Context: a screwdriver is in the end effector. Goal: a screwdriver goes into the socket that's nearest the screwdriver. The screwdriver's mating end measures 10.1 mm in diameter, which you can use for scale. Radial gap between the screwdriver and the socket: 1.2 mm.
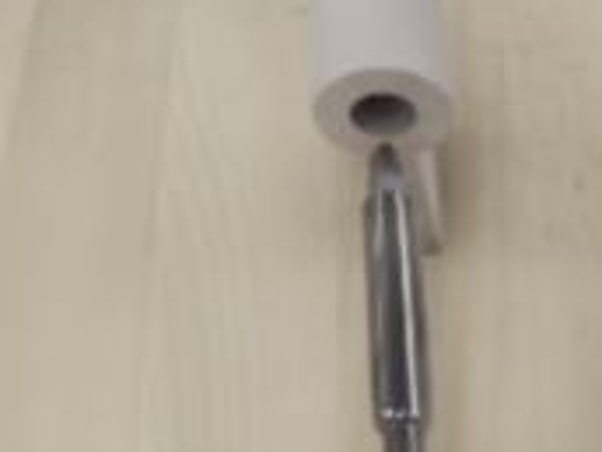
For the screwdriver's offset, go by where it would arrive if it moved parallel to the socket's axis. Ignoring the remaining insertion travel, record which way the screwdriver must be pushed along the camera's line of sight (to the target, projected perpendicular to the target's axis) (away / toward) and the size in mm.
Toward, 2.0 mm

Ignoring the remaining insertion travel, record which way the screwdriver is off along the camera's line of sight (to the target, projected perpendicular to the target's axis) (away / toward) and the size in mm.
Away, 2.0 mm

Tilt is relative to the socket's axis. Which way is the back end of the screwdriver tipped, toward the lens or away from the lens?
Away from the lens

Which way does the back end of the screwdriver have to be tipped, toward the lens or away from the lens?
Toward the lens
